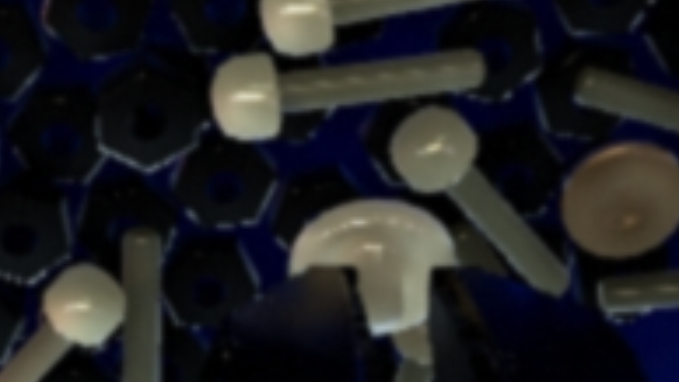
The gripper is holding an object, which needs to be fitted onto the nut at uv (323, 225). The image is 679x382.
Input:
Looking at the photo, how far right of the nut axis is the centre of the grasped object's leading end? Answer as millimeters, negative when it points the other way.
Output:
2.9
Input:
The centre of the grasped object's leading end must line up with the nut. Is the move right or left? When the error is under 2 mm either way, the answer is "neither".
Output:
left
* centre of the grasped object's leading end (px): (371, 261)
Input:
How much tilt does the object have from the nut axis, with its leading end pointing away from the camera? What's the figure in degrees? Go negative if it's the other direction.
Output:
-13
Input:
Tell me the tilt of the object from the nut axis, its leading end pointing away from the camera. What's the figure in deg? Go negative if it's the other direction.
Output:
-13
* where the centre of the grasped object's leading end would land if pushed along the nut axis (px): (347, 167)
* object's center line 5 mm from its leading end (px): (376, 311)
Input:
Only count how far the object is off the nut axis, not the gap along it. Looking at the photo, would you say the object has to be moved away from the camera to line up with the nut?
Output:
Yes
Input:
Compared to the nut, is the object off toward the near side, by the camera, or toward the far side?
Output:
Toward the near side, 4.5 mm.
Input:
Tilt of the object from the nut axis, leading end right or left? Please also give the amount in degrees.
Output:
right, 6 degrees
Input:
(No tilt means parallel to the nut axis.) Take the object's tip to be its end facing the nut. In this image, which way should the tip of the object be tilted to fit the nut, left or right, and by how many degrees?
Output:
Left, 6 degrees
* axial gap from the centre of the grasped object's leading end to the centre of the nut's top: 15.1 mm
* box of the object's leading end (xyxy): [289, 198, 454, 319]
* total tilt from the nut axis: 14 degrees
